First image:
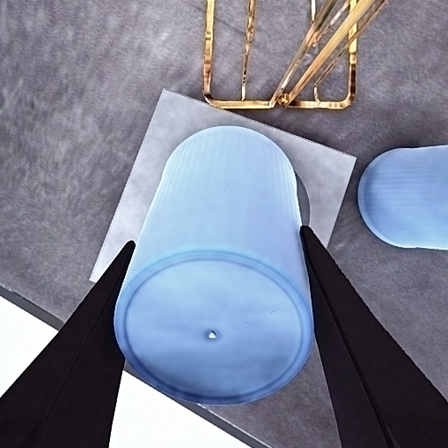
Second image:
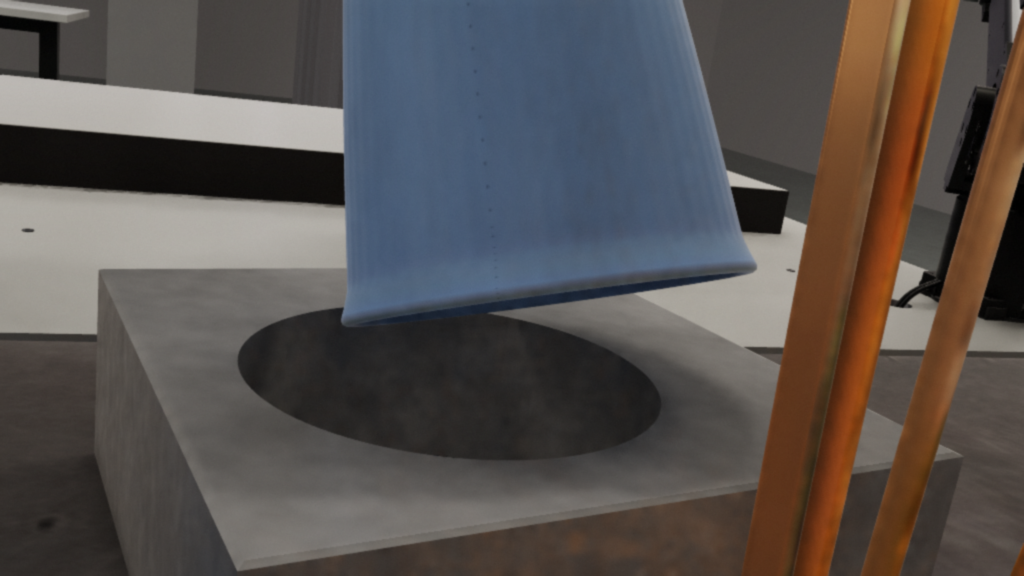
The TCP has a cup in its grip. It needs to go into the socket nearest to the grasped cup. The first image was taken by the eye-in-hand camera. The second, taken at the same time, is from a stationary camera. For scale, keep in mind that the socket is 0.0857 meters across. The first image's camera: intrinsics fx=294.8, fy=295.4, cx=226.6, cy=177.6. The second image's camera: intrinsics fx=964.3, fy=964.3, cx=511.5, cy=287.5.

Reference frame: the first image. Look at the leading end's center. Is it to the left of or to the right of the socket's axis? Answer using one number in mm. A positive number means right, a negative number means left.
-13
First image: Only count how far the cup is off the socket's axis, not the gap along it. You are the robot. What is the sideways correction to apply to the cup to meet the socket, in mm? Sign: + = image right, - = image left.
+13 mm
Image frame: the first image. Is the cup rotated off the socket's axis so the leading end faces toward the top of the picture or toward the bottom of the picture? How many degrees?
23 degrees up
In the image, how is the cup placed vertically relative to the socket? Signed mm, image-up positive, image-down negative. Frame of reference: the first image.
+12 mm
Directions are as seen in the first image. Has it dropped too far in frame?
No
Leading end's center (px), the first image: (228, 193)
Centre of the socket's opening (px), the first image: (246, 211)
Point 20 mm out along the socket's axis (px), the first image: (249, 213)
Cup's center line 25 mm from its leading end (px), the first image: (226, 210)
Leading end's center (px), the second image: (548, 300)
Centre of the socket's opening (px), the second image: (453, 367)
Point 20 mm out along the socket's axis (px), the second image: (465, 274)
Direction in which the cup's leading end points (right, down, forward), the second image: [0.13, 0.99, -0.04]
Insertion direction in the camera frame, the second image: [-0.13, 0.96, 0.25]
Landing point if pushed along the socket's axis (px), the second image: (537, 375)
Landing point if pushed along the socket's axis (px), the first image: (227, 193)
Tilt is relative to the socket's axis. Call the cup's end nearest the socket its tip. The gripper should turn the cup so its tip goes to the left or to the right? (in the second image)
So the tip goes to the left.
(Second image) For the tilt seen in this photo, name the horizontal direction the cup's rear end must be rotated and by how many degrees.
Right, 15°
